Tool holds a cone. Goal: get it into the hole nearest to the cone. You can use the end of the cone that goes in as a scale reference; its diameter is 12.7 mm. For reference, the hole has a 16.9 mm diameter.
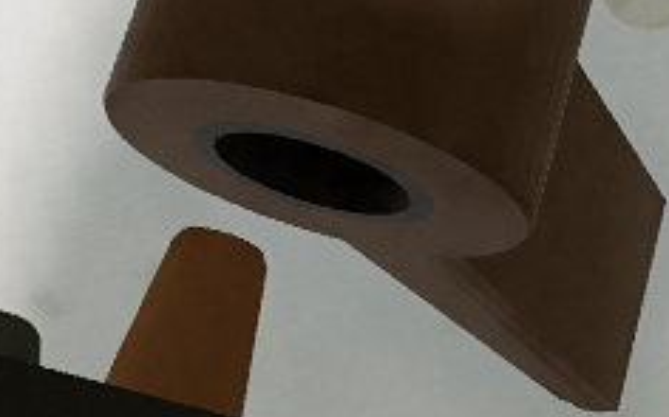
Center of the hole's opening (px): (311, 175)
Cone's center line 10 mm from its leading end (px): (185, 361)
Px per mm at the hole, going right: 12.1
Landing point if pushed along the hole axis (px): (257, 138)

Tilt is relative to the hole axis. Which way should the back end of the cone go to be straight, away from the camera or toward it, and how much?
Away from the camera, 2 degrees.

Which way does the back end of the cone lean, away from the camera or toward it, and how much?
Toward the camera, 2 degrees.

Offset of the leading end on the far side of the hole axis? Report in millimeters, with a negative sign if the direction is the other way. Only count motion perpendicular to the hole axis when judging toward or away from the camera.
-5

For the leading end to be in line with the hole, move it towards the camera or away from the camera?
Away
